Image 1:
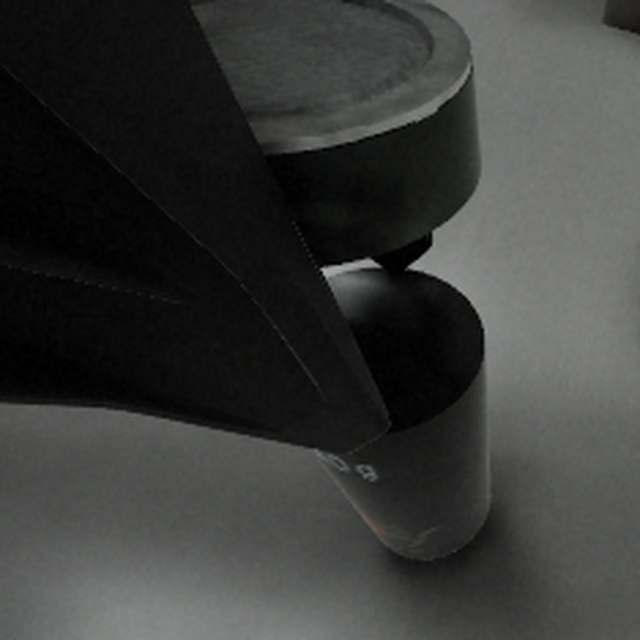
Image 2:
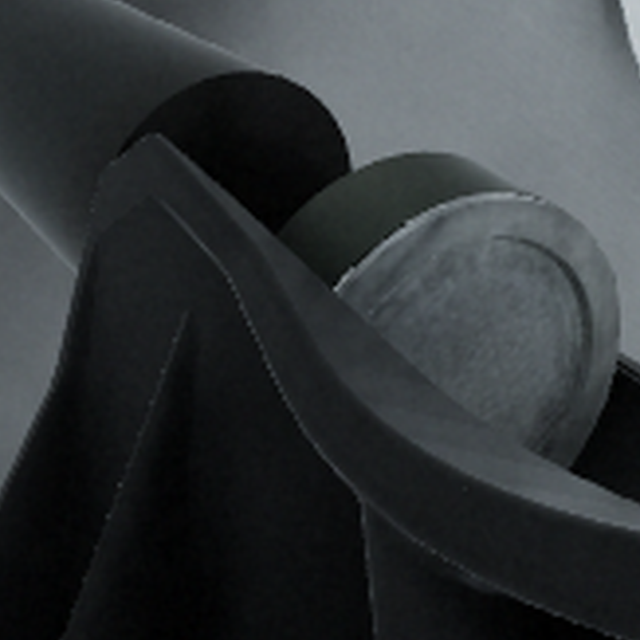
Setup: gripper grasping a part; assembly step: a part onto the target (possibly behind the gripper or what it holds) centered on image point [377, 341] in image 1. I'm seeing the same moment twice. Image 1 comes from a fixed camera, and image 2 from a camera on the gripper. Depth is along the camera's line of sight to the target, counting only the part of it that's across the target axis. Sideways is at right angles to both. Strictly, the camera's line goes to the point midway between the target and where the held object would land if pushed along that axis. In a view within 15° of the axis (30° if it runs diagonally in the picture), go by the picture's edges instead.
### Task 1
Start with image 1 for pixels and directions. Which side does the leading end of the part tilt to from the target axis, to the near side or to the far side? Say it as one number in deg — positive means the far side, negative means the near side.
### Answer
-4
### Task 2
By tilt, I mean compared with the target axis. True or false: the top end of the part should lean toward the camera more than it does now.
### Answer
True
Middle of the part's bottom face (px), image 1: (317, 161)
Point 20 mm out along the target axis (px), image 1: (349, 261)
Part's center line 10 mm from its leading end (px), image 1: (283, 70)
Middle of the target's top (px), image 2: (231, 215)
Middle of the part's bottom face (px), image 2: (394, 328)
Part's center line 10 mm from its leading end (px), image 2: (448, 375)
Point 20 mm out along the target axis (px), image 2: (311, 272)
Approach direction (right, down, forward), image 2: [-0.50, -0.21, 0.84]
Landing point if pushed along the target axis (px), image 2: (232, 213)
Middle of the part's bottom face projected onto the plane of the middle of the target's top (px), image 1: (379, 341)
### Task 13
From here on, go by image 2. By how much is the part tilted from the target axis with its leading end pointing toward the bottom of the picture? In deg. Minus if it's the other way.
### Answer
-4
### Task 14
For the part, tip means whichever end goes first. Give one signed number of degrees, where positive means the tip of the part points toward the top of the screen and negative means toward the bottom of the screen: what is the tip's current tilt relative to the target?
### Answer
4
